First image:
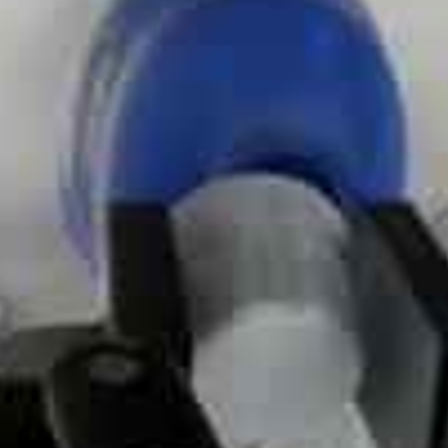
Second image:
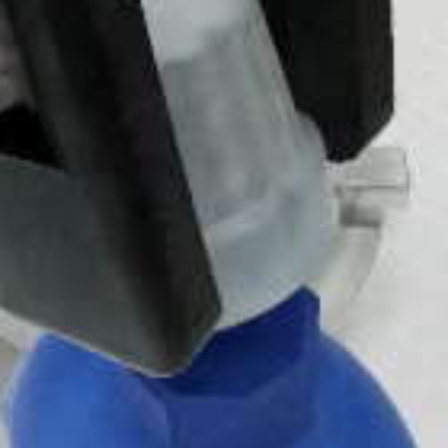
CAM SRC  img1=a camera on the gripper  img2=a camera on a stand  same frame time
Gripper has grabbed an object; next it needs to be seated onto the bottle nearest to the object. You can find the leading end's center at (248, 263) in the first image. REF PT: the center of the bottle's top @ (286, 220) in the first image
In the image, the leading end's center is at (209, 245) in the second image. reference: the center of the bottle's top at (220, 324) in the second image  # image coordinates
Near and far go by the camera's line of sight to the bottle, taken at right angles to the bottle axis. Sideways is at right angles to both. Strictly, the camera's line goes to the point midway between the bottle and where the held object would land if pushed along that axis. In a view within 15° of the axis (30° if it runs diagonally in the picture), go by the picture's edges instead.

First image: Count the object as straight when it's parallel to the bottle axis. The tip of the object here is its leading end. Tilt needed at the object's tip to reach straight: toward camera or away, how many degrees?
Away, 15°
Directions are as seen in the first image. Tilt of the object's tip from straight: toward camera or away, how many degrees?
Toward, 15°
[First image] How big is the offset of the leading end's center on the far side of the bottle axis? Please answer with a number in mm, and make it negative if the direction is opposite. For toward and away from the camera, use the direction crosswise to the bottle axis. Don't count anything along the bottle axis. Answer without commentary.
1.2
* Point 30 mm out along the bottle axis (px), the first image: (330, 284)
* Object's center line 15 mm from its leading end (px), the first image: (265, 333)
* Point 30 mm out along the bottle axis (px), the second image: (217, 48)
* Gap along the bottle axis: 3.6 mm
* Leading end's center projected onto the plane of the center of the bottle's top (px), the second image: (209, 271)
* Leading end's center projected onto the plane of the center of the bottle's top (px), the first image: (245, 256)
